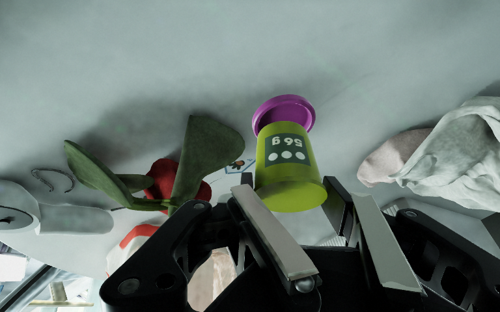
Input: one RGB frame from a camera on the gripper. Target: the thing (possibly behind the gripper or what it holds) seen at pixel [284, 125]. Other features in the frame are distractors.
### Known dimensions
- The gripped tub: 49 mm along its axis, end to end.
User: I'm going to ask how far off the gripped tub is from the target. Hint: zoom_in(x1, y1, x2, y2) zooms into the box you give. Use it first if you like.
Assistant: zoom_in(240, 70, 380, 210)
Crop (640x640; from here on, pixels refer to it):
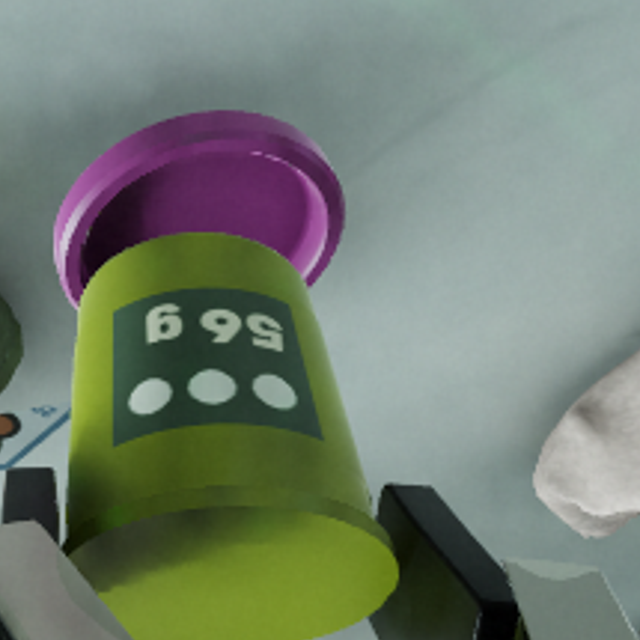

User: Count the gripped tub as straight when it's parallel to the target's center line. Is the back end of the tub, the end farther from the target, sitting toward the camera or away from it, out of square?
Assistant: Away from it

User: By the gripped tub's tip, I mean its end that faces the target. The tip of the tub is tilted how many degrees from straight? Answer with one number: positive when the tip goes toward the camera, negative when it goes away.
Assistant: +2°

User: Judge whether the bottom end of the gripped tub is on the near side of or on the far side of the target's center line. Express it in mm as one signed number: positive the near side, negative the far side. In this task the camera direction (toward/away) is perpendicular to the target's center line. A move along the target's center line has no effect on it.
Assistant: 4

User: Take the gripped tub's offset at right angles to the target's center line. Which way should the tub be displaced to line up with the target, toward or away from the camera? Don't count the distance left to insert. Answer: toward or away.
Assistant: away

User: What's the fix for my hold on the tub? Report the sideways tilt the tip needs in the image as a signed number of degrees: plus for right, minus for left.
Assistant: -10°

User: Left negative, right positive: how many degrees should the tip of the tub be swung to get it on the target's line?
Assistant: -10°
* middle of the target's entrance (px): [203, 251]
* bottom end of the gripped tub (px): [192, 306]
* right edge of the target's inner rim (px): [325, 212]
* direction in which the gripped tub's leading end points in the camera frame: [0.02, -0.83, 0.56]
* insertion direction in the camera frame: [-0.14, -0.77, 0.62]
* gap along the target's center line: 15 mm
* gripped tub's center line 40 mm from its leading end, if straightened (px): [254, 513]
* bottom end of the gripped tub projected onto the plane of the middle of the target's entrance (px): [174, 244]
